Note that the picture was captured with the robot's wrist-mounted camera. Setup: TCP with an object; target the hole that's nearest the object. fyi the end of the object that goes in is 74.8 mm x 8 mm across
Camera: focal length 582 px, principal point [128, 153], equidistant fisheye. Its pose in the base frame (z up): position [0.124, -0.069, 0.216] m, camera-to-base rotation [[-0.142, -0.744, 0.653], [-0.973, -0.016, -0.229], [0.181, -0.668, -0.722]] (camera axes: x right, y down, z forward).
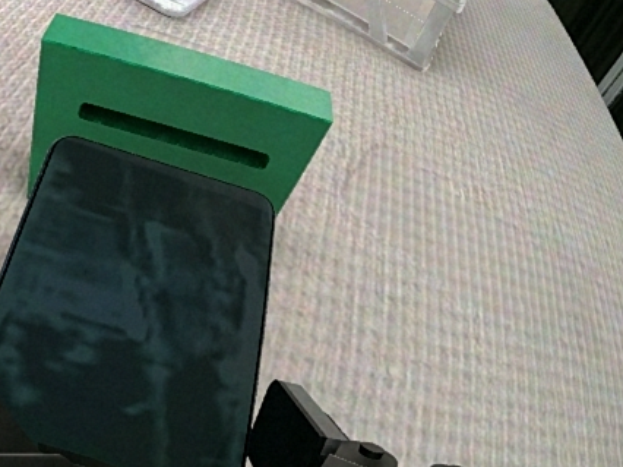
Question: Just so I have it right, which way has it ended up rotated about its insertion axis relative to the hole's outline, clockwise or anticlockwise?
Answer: Clockwise
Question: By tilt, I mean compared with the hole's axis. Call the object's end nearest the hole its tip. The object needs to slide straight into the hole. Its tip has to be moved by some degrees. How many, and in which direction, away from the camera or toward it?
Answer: 4.8 degrees, away from the camera.
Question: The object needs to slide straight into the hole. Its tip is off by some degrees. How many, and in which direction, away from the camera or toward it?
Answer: 4.8 degrees, toward the camera.
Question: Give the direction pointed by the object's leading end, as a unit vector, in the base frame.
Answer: [0.93, -0.35, 0.08]
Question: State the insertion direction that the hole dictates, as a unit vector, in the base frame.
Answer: [0.94, -0.34, 0.00]
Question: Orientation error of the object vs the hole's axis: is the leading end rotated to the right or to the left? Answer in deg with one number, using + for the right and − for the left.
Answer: 0.8
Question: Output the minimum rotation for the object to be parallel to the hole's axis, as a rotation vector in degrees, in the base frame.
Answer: [2, 5, 0]
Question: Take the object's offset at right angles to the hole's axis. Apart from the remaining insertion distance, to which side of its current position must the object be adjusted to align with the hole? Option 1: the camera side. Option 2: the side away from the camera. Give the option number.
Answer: 2
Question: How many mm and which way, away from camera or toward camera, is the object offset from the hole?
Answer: 17.1 mm toward the camera.
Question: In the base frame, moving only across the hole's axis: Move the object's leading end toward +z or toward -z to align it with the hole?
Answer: -z
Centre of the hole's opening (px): [174, 136]
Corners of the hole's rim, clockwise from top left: [80, 100], [272, 155], [264, 170], [77, 117]
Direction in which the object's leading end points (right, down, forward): [0.22, -0.75, 0.63]
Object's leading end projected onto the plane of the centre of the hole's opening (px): [181, 102]
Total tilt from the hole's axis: 4.8°
